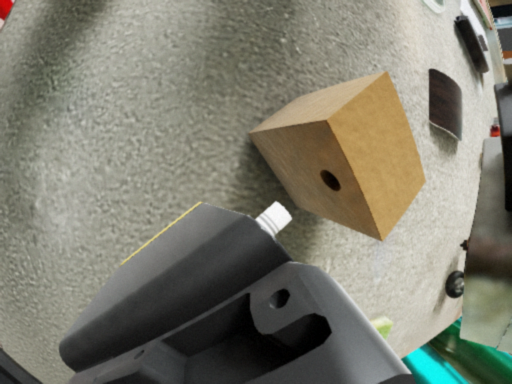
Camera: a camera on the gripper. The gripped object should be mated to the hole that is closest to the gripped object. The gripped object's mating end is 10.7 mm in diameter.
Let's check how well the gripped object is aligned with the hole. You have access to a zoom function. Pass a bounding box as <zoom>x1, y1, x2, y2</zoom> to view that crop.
<zoom>230, 100, 370, 240</zoom>
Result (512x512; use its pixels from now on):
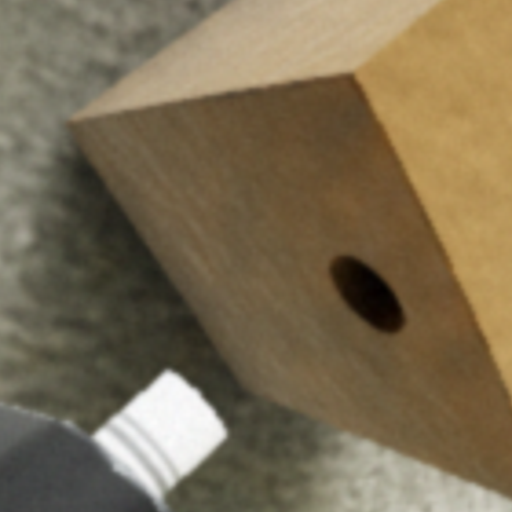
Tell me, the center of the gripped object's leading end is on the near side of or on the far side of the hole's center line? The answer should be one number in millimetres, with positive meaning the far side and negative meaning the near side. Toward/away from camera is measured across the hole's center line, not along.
-6
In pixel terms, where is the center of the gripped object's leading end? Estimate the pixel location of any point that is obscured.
[195, 406]
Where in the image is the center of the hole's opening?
[366, 294]
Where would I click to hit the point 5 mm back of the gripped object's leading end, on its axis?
[164, 433]
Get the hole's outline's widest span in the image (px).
100
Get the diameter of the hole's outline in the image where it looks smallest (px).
44
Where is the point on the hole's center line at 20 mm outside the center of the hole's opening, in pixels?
[265, 391]
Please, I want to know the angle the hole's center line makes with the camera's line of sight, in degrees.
64
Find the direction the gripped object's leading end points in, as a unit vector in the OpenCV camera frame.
[0.75, -0.63, 0.19]
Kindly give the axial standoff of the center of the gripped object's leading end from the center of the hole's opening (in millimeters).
30
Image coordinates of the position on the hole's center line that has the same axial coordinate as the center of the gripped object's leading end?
[213, 440]
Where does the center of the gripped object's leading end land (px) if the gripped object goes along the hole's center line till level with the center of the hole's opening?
[355, 256]
